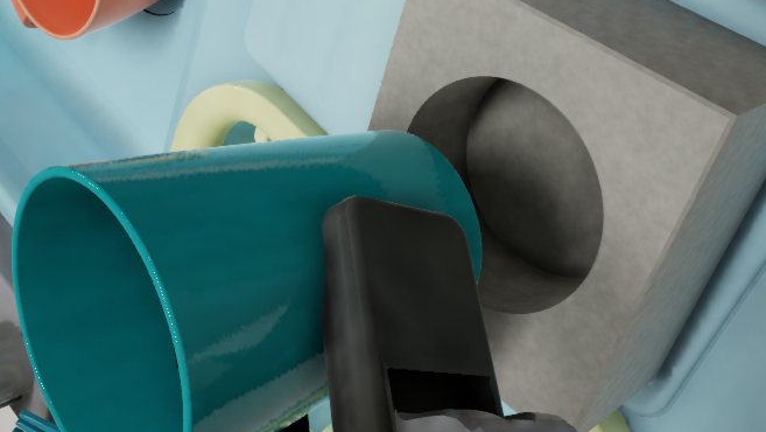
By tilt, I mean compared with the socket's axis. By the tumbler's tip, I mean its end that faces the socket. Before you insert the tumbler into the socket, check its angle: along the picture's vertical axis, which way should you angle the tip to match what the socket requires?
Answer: Up
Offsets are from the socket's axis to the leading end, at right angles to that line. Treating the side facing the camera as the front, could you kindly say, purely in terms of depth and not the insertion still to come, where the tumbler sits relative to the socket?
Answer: Behind it
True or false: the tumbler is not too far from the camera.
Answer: False
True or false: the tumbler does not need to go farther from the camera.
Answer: True
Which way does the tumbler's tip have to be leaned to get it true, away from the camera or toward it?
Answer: Away
